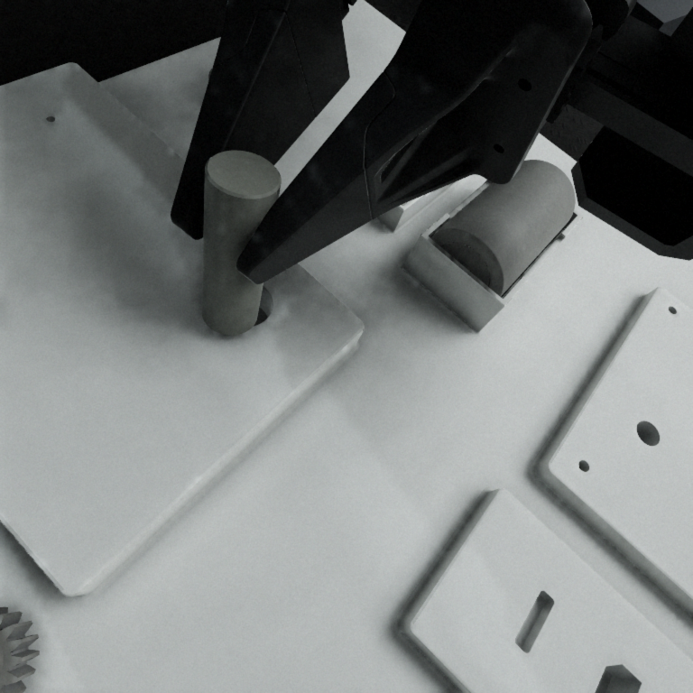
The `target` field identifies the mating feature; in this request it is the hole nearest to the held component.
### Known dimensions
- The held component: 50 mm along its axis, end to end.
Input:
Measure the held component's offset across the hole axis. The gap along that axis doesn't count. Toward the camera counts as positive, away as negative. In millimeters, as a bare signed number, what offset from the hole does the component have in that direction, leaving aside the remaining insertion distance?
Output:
6.0

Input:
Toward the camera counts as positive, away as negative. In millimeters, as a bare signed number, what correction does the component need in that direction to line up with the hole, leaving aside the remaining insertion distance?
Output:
-6.0

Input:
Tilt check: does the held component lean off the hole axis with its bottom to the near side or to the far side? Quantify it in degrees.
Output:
8 degrees to the near side
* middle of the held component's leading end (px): [229, 314]
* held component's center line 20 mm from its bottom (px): [234, 267]
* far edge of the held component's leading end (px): [230, 293]
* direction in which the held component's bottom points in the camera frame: [-0.26, 0.56, 0.79]
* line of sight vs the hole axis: 31 degrees
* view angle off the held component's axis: 38 degrees
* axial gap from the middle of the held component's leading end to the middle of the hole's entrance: 2.9 mm
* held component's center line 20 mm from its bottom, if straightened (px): [229, 276]
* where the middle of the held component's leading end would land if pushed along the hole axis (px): [229, 318]
